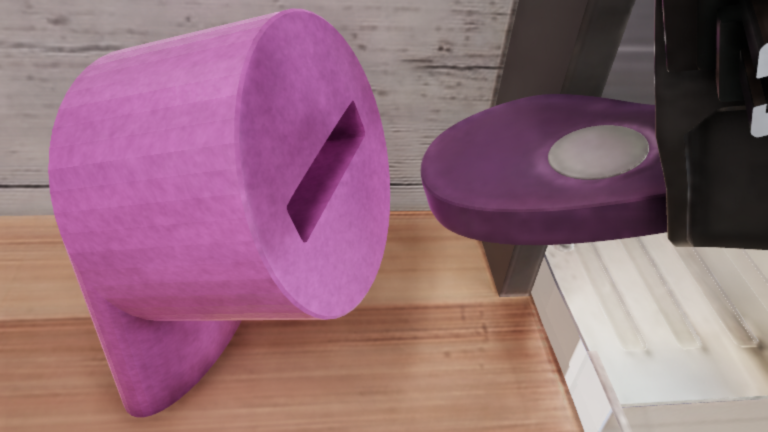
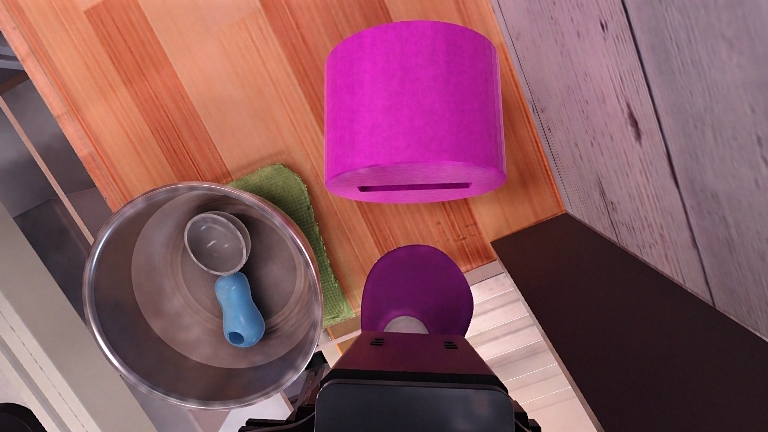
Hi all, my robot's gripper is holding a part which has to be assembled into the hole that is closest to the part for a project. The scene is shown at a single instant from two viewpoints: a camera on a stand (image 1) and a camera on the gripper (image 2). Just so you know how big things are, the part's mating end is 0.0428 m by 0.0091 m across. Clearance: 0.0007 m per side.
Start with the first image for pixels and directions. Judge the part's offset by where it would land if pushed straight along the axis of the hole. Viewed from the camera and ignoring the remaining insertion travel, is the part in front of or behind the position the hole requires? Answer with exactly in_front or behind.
behind
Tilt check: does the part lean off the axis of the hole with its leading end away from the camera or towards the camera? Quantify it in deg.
Away, 1°
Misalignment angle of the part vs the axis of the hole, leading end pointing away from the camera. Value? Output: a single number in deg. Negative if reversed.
1
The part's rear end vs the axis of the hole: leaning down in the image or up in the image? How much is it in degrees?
Down, 1°
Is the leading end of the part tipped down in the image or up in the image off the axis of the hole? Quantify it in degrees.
Up, 1°
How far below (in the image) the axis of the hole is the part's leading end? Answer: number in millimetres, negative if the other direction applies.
3.7
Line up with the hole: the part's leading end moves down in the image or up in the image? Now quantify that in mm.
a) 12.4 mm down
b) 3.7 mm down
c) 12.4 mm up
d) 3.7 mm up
d
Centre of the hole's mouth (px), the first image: [330, 165]
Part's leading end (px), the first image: [427, 170]
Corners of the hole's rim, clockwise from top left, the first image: [352, 98], [366, 133], [304, 245], [284, 206]
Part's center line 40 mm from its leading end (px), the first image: [621, 154]
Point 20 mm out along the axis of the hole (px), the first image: [412, 155]
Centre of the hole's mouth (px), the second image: [414, 187]
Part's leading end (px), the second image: [416, 244]
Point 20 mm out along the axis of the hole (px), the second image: [415, 238]
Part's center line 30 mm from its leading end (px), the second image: [416, 322]
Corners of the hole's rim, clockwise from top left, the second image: [356, 186], [473, 182], [469, 188], [360, 192]
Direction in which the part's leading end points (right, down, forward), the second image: [0.01, -0.99, 0.14]
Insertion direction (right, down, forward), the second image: [-0.02, -0.99, 0.15]
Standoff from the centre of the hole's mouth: 22.2 mm
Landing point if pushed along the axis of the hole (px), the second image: [414, 189]
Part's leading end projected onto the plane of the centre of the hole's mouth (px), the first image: [337, 180]
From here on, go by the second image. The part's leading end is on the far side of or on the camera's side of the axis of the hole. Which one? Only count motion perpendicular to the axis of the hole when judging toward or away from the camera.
Far side
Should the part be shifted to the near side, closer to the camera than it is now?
Yes
